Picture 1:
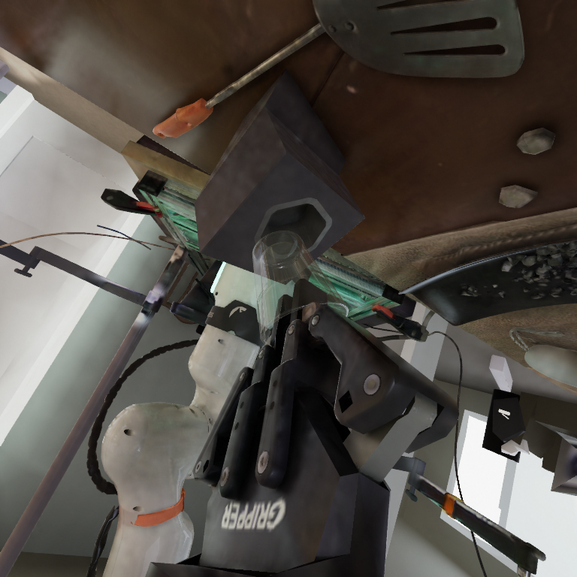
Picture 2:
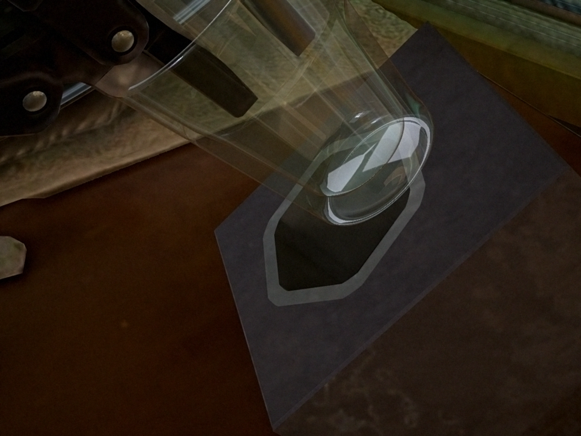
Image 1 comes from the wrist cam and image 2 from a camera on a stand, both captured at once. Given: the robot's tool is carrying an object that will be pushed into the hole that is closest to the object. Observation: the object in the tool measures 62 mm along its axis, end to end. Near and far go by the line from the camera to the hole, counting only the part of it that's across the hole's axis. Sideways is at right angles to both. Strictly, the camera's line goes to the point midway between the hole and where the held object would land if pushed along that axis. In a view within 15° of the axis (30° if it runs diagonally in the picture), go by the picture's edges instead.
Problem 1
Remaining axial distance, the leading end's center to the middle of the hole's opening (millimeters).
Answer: 3.5 mm
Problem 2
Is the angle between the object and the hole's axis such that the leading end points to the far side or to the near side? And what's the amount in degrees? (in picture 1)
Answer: near side, 4 deg
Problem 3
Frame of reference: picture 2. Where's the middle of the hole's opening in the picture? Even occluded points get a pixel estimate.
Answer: (337, 213)
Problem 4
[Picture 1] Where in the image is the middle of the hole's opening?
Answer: (293, 231)
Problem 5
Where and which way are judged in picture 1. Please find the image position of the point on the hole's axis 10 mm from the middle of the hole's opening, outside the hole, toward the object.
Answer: (297, 241)
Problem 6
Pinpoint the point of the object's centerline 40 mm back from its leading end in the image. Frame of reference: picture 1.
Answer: (294, 295)
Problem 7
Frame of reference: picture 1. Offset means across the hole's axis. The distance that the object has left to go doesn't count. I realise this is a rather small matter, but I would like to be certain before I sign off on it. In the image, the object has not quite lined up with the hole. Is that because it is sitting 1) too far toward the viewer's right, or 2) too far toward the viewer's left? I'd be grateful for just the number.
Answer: 2
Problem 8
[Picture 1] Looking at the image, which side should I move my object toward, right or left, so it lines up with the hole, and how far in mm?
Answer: Right, 14.8 mm
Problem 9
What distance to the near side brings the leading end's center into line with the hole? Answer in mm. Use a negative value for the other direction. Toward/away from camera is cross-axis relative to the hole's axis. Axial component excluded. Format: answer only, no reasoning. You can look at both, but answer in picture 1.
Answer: +6.1
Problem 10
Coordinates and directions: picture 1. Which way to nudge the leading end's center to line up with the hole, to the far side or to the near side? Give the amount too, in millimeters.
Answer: near side, 6.1 mm
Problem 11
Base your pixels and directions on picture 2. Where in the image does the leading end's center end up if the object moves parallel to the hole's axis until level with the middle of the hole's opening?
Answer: (386, 175)
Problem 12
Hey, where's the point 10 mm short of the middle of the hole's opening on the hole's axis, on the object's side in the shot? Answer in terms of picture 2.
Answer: (310, 192)
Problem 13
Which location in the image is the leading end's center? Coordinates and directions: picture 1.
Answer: (277, 248)
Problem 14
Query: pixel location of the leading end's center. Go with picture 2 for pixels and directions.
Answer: (377, 167)
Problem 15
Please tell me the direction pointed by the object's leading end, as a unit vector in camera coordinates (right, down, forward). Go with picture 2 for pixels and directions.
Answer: [0.68, 0.56, 0.47]
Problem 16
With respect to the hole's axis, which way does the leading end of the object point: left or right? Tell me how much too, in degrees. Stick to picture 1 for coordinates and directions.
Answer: left, 1 deg
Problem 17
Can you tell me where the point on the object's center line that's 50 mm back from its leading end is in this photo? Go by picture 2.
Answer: (230, 31)
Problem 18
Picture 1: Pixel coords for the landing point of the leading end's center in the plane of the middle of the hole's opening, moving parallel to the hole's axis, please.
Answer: (275, 244)
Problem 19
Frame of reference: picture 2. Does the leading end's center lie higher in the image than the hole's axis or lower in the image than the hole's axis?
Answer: higher
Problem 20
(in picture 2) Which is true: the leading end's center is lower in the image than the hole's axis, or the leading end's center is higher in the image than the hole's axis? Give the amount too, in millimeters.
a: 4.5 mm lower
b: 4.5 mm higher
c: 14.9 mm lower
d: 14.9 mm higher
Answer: d
